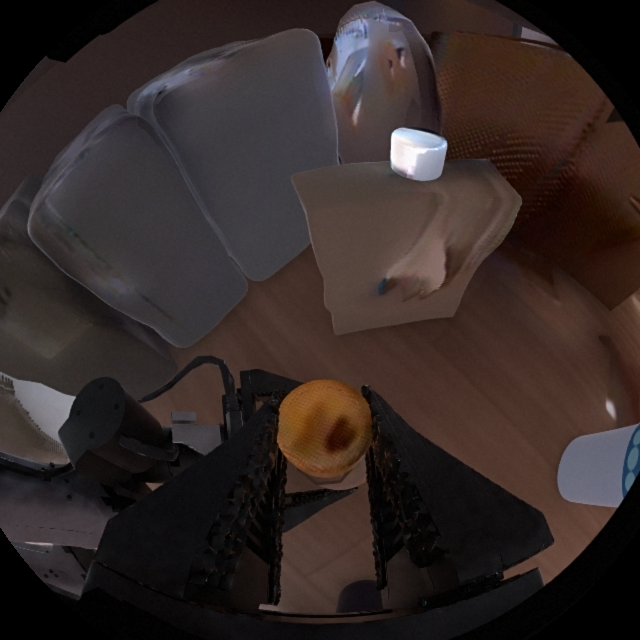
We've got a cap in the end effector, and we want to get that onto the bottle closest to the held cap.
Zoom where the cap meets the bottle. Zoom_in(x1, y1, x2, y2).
zoom_in(230, 340, 420, 530)
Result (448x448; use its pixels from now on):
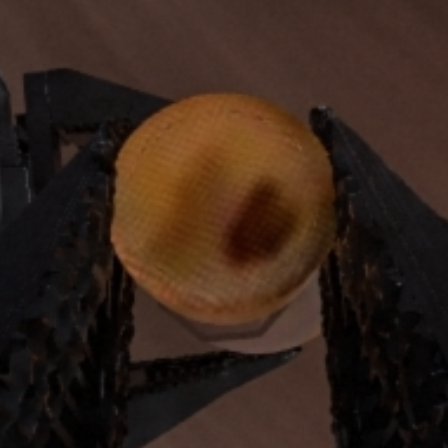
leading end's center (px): (225, 227)
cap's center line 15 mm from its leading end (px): (222, 204)
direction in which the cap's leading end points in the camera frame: [0.04, 0.62, 0.79]
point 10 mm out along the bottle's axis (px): (215, 279)
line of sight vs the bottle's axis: 9°
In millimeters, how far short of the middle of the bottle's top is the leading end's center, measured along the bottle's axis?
Unclear when looking along the axis: probably 1 to 13 mm. A side view would settle it.
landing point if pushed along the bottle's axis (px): (232, 227)
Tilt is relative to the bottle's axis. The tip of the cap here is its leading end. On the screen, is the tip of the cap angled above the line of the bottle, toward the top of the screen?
No
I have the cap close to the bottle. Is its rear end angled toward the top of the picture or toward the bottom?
Top
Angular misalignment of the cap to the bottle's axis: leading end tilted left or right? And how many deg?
left, 6°
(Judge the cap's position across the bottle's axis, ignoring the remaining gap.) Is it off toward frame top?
Yes
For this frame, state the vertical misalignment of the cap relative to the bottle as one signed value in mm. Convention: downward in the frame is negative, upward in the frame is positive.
+8.5 mm
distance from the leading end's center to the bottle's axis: 8.6 mm
